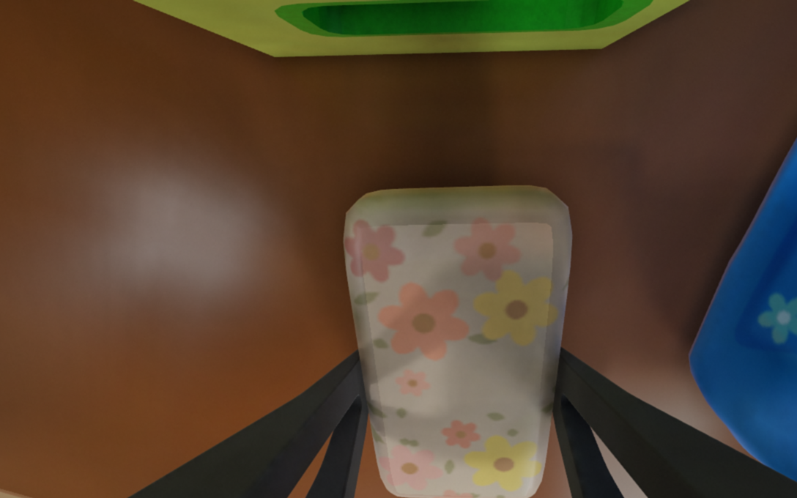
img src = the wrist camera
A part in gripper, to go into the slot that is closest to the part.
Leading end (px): (453, 189)
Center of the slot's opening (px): (458, 18)
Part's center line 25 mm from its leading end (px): (455, 280)
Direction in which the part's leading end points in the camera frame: [-0.05, -0.90, -0.43]
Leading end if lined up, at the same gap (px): (455, 192)
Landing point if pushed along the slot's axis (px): (456, 25)

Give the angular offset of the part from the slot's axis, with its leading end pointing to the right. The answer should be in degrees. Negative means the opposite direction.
-2.0

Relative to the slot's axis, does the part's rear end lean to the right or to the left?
Right

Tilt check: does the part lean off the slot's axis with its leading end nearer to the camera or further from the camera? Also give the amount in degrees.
Nearer, 0.9°

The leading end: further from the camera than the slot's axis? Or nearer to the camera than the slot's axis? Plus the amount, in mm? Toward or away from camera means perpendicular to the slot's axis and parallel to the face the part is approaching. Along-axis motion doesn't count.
Further, 4.9 mm

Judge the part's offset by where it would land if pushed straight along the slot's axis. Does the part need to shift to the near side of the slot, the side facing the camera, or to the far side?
near

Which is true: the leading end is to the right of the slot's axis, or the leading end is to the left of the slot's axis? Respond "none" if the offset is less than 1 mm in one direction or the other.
none
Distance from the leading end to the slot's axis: 4.9 mm
